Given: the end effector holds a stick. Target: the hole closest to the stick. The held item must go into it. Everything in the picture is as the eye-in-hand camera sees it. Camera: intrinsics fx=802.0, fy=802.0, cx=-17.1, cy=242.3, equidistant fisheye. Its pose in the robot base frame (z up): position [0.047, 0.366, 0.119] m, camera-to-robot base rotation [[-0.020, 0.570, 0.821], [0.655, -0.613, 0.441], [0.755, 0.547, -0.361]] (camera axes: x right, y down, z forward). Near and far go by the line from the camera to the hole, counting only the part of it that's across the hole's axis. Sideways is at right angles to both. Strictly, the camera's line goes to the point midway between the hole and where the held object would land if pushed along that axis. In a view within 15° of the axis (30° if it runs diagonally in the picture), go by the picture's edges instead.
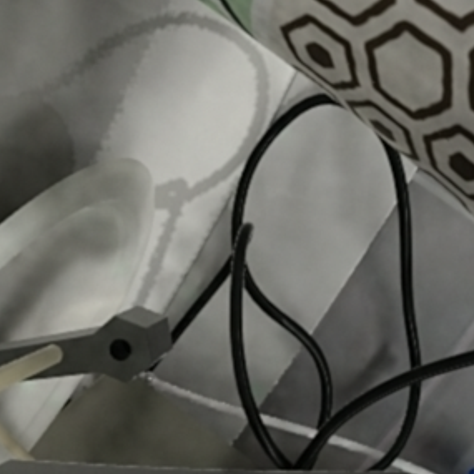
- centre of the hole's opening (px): x=120, y=349
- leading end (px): x=54, y=353
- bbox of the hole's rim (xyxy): [109, 338, 131, 361]
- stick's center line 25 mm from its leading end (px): x=18, y=370
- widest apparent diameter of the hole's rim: 23 px
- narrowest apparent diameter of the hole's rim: 21 px
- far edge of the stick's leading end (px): x=46, y=357
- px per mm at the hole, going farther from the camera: 2.9
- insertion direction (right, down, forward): [0.46, -0.04, 0.89]
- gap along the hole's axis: 28.1 mm
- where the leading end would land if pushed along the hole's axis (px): x=86, y=339
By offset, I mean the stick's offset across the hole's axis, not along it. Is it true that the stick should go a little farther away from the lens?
No
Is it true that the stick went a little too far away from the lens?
Yes
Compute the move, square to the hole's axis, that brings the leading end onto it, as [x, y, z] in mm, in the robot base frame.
[-2.8, 2.7, 11.2]
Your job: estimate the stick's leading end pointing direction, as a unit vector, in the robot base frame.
[0.69, 0.72, 0.00]
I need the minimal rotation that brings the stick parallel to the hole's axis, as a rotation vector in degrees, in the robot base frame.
[0, 0, -1]
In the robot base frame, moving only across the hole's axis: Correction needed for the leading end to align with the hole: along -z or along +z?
+z
